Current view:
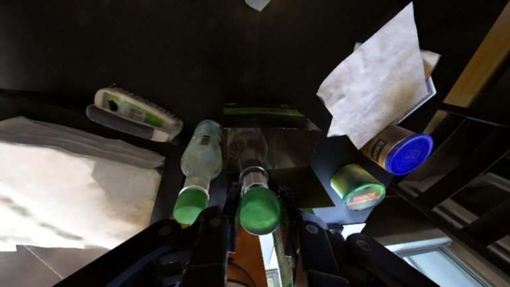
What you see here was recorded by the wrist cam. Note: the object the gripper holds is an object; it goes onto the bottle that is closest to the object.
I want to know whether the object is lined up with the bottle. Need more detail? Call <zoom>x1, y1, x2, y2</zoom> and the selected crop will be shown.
<zoom>210, 140, 310, 240</zoom>
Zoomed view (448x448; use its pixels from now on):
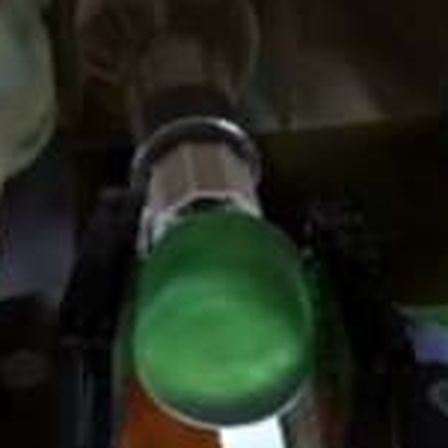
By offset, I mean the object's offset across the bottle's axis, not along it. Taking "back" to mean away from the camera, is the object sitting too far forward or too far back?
too far forward
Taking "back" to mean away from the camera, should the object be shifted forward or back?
back
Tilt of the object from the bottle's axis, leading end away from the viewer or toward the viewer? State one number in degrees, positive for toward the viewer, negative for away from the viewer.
-12.7
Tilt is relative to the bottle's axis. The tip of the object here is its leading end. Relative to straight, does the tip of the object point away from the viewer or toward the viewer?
away
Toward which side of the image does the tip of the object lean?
Right
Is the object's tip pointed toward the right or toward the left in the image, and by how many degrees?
Toward the right, 8.3°
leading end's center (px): (224,279)
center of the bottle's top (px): (207,232)
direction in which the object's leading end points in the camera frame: [0.03, -0.30, 0.95]
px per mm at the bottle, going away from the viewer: 3.9
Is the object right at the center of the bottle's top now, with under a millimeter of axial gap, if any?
no
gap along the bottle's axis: 14.5 mm
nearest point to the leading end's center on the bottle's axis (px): (222,300)
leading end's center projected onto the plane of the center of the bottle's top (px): (209,212)
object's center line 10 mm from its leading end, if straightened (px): (236,335)
